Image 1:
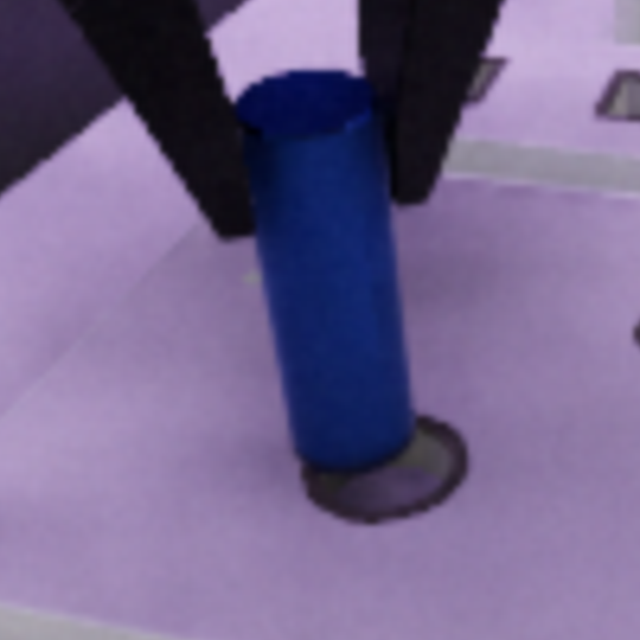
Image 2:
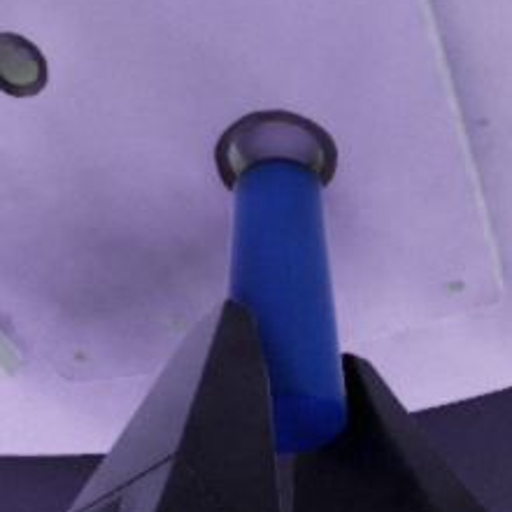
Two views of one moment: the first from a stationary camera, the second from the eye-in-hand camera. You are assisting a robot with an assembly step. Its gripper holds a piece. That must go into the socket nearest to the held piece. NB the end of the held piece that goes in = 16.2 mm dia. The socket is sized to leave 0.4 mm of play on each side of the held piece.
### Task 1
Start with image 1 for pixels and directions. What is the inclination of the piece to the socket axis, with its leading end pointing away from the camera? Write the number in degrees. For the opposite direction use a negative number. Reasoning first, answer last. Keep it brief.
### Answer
Leading end at [354, 435]
30 mm back along its center line: [326, 248]
If it were straight, that would be at [328, 241]
The difference has a component of 5.8 px toward the camera
At about 4.34 px/mm, that's 5.8 / 4.34 = 1.3 mm
Its rear end leans asin(1.3 / 30) = 2° that way, so its leading end points away from the camera
Answer: +2
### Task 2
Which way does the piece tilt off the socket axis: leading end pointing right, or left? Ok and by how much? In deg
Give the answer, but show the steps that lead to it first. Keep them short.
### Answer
Leading end at [354, 435]
30 mm back along its center line: [326, 248]
If it were straight, that would be at [328, 241]
The difference has a component of 3.6 px left
At about 8.6 px/mm, that's 3.6 / 8.6 = 0.4 mm
Its rear end leans asin(0.4 / 30) = 1° that way, so its leading end points right
Answer: Right, 1 degree
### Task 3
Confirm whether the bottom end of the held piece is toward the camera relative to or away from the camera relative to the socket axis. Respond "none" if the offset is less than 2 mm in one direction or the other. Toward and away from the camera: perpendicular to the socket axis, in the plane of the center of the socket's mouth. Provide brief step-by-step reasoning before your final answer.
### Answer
Image 1: leading end at [354, 435], socket at [385, 464]
Image 2: leading end at [278, 191], socket at [276, 160]
Let g be the gap along the axis, d the offset away from image 1's camera, and s the offset to the right in image 1
s ≈ -3.5 mm
In image 1 it looks 4.3 mm out along the axis: 0.76 g + 0.65 d + 0.01 s = 4.3
In image 2 it looks 0.7 mm across the axis (right is positive): -0.66 d - 0.75 s = 0.7
Solving: g = 3.2 mm, d = 2.9 mm
Answer: Away
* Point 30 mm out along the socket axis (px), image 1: [363, 273]
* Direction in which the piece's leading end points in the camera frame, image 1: [0.00, 0.82, 0.57]
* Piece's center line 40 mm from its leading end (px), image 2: [282, 367]
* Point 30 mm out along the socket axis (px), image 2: [269, 282]
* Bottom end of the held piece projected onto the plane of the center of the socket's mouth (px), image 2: [278, 180]
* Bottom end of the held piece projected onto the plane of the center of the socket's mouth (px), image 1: [356, 453]
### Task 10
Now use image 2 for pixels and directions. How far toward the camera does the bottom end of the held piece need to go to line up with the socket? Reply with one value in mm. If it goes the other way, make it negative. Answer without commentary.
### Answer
+4.6
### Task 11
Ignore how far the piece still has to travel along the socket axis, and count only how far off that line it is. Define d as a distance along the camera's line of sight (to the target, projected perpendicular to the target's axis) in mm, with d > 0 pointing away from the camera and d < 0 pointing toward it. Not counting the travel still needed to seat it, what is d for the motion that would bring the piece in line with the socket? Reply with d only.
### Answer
-4.6
